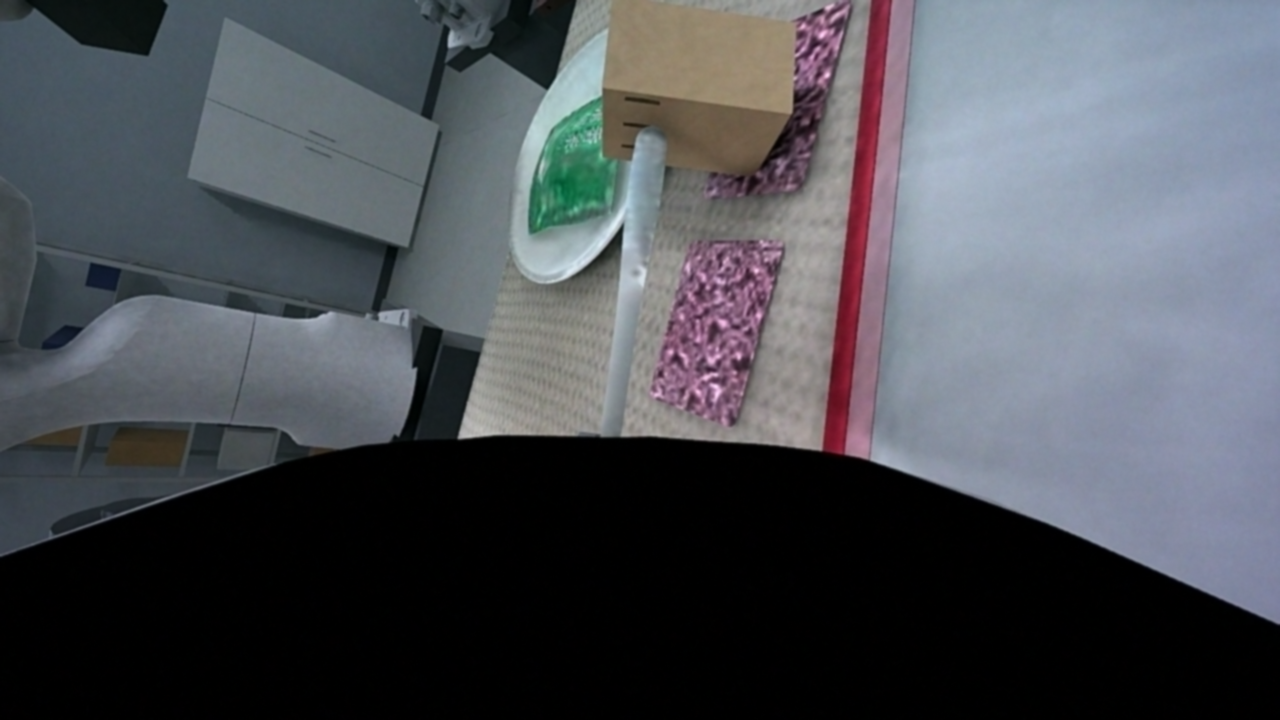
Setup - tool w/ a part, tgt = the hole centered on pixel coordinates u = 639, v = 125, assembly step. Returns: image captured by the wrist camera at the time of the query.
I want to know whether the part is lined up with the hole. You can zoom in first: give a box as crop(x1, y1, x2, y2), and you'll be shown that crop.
crop(520, 70, 720, 270)
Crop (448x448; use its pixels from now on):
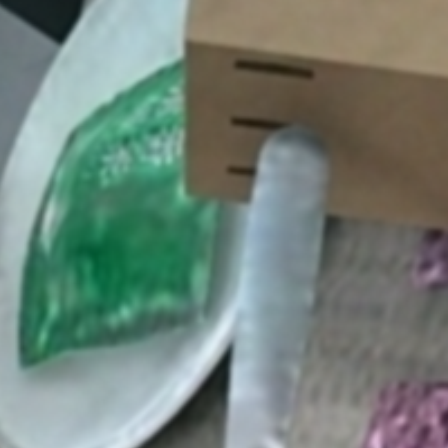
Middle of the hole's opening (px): (267, 124)
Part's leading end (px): (299, 128)
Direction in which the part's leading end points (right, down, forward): [0.12, -0.94, 0.33]
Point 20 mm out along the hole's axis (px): (257, 222)
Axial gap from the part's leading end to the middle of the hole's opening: 6 mm
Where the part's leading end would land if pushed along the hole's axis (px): (302, 99)

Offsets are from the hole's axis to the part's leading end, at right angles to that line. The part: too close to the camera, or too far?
Too close

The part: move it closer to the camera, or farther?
Farther

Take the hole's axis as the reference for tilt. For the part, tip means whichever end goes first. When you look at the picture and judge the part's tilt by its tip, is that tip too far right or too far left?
The tip is too far right.

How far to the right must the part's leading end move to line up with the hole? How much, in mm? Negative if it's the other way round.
-6

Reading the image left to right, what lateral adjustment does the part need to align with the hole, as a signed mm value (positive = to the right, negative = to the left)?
-6 mm

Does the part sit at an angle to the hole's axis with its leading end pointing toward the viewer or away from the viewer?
Away

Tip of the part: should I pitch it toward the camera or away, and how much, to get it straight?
Toward, 10°
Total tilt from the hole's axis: 10°
